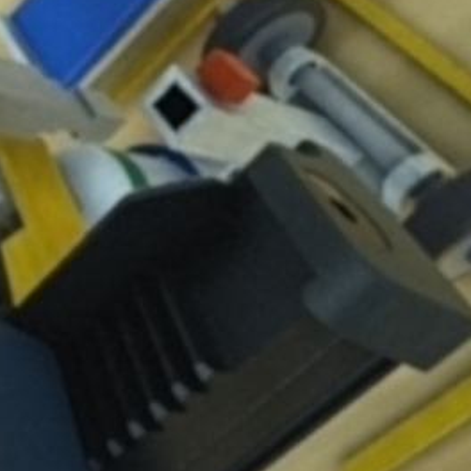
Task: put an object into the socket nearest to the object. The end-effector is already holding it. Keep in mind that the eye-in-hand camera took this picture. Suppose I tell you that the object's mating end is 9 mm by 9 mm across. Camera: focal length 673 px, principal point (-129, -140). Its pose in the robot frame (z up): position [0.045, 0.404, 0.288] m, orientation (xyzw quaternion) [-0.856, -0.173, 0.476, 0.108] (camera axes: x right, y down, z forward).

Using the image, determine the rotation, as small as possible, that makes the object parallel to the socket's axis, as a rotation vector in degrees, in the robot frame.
[-1, 0, 0]

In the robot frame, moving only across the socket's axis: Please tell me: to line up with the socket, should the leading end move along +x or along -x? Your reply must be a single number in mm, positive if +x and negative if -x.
5.7

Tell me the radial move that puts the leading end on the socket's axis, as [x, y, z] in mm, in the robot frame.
[5.7, 9.2, 0.0]

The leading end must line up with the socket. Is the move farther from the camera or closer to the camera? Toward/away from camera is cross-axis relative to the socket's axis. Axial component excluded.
closer

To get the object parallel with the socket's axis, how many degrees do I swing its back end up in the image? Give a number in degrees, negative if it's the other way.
1.0

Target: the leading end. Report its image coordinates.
(111, 120)

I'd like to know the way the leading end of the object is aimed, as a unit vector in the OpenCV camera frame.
[0.78, 0.33, 0.52]

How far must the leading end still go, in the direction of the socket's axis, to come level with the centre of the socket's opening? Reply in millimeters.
13.1 mm

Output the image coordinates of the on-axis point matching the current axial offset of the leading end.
(144, 97)

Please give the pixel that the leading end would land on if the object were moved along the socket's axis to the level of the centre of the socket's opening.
(140, 127)

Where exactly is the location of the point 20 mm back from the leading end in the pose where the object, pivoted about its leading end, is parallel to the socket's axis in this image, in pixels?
(63, 107)
